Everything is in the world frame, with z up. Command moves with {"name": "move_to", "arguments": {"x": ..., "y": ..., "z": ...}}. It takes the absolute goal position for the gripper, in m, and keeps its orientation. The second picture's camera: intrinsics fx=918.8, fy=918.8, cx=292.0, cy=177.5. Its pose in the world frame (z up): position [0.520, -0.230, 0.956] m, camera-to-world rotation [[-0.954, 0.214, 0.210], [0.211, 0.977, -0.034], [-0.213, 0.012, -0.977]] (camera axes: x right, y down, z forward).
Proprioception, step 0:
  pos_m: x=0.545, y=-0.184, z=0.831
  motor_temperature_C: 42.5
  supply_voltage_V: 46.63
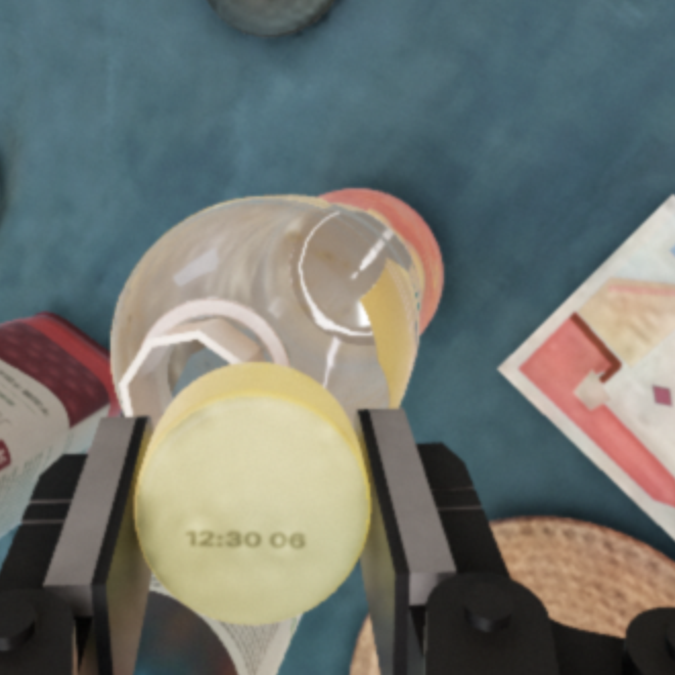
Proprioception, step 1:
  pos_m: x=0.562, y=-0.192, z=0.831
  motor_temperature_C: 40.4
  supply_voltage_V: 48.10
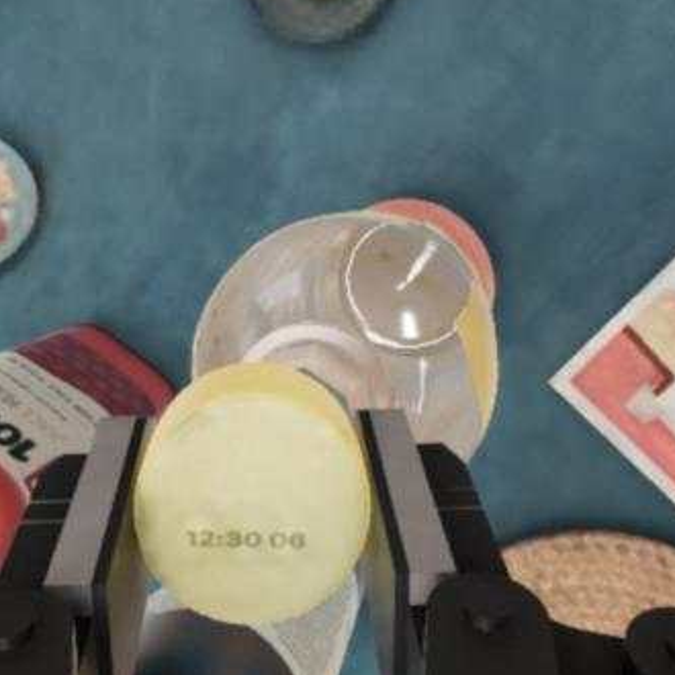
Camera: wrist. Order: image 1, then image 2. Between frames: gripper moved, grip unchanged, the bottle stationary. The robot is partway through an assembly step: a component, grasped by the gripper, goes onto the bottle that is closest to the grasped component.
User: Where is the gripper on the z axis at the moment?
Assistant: 0.831
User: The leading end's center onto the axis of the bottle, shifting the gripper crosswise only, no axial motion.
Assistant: {"name": "move_to", "arguments": {"x": 0.562, "y": -0.190, "z": 0.831}}
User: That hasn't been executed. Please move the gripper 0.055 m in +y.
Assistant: {"name": "move_to", "arguments": {"x": 0.562, "y": -0.137, "z": 0.831}}
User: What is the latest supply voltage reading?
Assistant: 48.10 V
